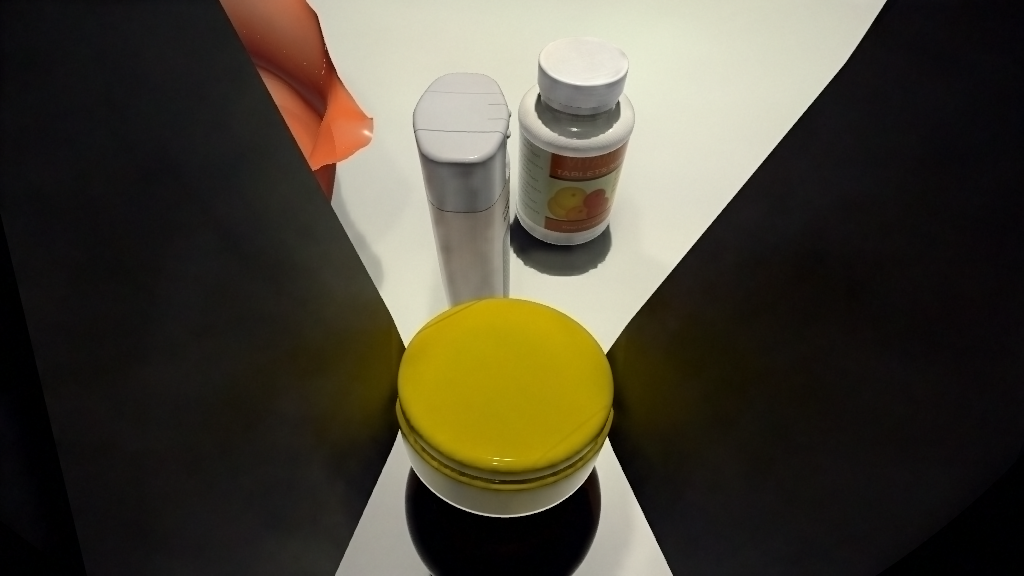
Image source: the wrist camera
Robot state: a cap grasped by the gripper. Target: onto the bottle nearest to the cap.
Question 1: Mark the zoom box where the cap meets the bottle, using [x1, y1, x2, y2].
[320, 216, 680, 576]
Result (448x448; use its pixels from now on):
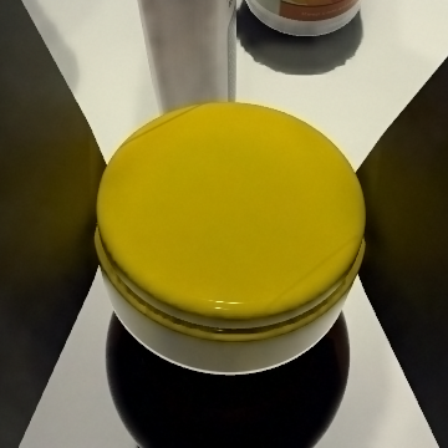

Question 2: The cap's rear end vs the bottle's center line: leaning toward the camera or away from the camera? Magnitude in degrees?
Away, 13.5°

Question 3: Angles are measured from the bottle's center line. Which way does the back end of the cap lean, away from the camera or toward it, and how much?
Away from the camera, 13.5 degrees.

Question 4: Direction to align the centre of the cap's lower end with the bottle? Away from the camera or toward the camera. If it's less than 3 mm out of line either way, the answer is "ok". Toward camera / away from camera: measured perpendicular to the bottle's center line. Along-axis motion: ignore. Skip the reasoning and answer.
Toward

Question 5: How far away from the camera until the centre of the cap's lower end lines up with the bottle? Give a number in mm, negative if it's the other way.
-5.3

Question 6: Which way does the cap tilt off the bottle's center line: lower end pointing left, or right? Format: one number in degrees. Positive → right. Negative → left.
-3.0
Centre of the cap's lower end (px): (227, 250)
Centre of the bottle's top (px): (227, 302)
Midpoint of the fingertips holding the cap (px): (223, 202)
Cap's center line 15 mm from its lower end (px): (232, 190)
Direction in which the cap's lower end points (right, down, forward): [-0.06, 0.75, 0.66]

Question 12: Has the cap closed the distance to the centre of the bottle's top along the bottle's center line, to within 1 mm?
No
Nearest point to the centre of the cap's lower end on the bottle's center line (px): (227, 283)
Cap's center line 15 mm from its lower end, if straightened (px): (227, 211)
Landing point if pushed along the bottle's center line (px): (227, 270)
